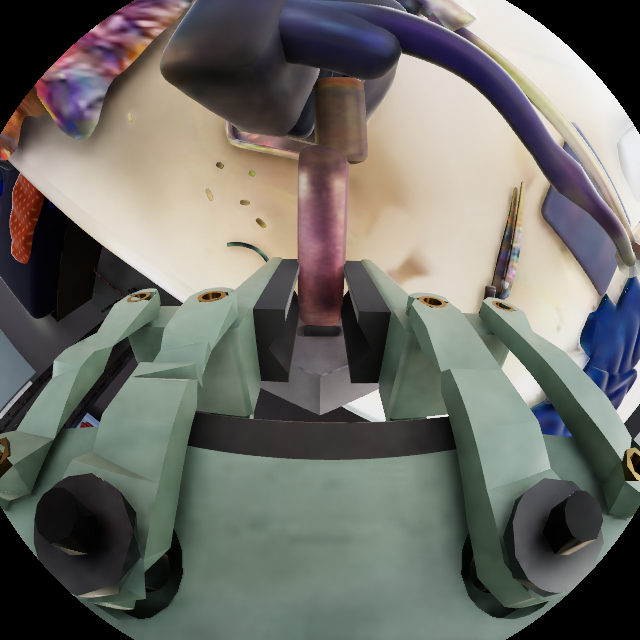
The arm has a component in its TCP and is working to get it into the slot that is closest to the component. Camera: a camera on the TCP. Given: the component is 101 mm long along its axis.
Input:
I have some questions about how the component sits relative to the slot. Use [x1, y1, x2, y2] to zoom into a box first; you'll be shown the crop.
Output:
[220, 160, 480, 420]
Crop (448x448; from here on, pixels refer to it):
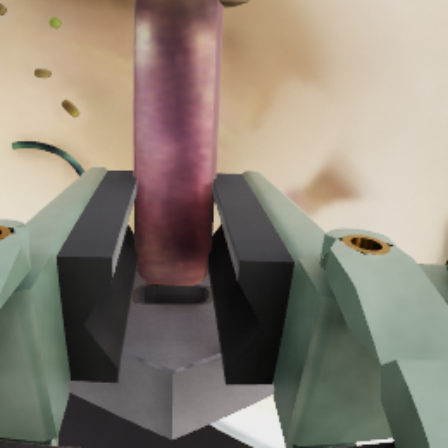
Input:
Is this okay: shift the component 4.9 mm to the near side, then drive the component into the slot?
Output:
No. That move goes the wrong way. Shift the component 4.9 mm to the far side. Then guide it straight in.
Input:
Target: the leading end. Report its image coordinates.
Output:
(174, 282)
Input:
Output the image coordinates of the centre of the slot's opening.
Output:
(173, 294)
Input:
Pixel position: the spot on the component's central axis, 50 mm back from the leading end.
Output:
(177, 73)
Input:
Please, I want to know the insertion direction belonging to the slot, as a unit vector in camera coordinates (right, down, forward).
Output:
[0.00, 0.89, 0.46]
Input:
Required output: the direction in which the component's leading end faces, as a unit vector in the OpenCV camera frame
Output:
[-0.01, 0.89, 0.46]
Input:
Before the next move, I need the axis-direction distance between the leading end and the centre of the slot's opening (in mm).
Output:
6.3 mm
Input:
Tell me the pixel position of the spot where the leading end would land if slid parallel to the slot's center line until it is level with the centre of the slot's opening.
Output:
(174, 303)
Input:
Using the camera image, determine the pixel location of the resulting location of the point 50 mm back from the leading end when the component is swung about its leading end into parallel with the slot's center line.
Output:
(176, 73)
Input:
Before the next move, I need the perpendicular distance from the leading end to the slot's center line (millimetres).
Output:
4.9 mm
